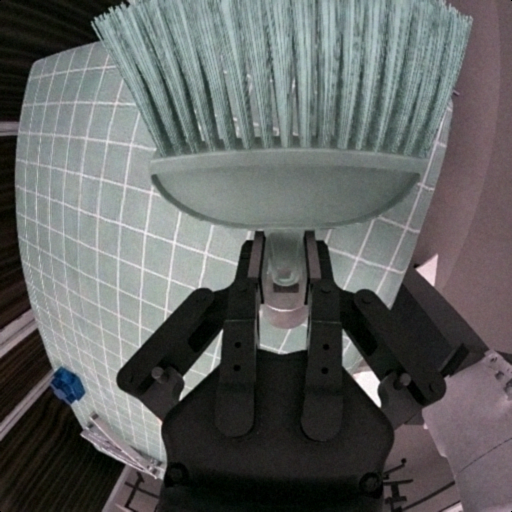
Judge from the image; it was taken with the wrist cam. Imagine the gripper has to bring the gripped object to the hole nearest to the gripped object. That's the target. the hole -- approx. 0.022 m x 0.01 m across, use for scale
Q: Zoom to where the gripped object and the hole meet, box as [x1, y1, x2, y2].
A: [210, 210, 320, 320]
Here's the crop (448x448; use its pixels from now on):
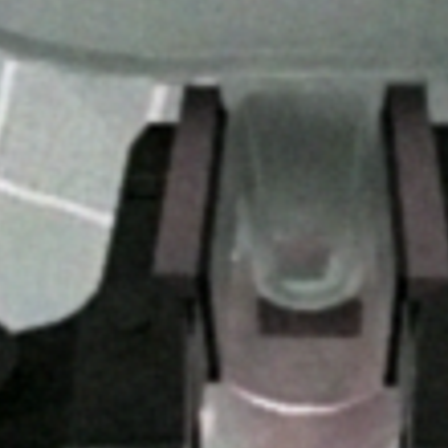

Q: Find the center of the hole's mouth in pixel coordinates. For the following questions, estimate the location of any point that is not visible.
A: (308, 316)

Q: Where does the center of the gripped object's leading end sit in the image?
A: (306, 292)

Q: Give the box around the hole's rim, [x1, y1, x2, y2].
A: [252, 295, 363, 338]

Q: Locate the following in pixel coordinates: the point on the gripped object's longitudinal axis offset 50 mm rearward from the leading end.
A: (304, 166)

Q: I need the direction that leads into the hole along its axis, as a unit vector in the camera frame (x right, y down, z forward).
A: [0.10, 0.69, 0.72]

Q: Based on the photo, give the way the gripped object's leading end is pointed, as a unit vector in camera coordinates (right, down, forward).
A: [0.11, 0.48, 0.87]

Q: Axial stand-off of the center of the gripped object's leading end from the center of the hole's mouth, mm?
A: 3.3 mm

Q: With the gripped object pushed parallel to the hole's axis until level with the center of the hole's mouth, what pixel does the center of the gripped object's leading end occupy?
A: (307, 302)

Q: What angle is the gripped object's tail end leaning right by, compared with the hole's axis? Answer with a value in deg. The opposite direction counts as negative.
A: 0

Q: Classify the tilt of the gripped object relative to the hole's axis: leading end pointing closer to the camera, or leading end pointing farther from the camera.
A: farther

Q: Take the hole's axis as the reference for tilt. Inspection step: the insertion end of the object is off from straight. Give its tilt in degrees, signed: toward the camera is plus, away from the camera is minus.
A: -15°

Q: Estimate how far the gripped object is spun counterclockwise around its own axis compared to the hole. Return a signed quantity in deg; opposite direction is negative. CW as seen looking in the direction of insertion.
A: 1

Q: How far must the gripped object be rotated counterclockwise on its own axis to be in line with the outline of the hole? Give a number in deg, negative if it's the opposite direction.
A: -1

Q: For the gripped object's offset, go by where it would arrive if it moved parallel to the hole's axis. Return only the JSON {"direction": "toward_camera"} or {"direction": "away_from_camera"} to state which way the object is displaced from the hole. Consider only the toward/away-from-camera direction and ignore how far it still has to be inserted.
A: {"direction": "away_from_camera"}

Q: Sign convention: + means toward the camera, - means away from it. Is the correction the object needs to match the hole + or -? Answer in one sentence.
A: The correction is +.
